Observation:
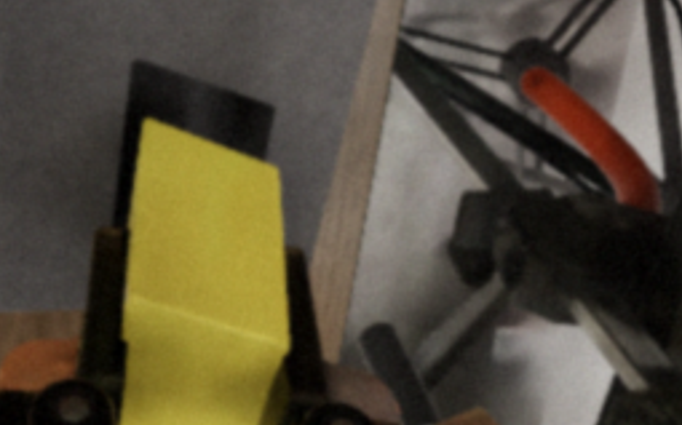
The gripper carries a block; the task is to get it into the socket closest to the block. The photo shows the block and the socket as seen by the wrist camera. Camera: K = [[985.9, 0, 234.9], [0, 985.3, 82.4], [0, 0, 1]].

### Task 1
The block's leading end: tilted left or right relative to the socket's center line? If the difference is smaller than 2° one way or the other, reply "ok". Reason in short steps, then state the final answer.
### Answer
Leading end at (198, 211)
30 mm back along its center line: (195, 340)
If it were straight, that would be at (230, 319)
The difference has a component of 39.8 px left
At about 5.81 px/mm, that's 39.8 / 5.81 = 6.9 mm
Its back end leans asin(6.9 / 30) = 13° that way, so its leading end points right
Final answer: Right

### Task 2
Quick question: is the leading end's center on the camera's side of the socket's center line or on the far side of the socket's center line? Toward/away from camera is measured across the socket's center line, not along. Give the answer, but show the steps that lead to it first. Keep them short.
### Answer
Leading end at (198, 211), socket at (191, 172)
Gap along the axis ≈ 6.2 mm
Pushed straight in, it lands at (192, 193)
Its miss has a component of 20.0 px away from the camera
Scale that way ≈ 3.94 px/mm
Offset = 20.0 / 3.94 = 5.1 mm
Final answer: Far side

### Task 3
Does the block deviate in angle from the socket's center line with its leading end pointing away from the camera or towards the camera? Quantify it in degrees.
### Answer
Towards, 7°
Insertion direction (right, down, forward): [-0.21, -0.50, 0.84]
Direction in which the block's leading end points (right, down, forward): [-0.01, -0.65, 0.76]
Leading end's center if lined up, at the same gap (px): (197, 191)
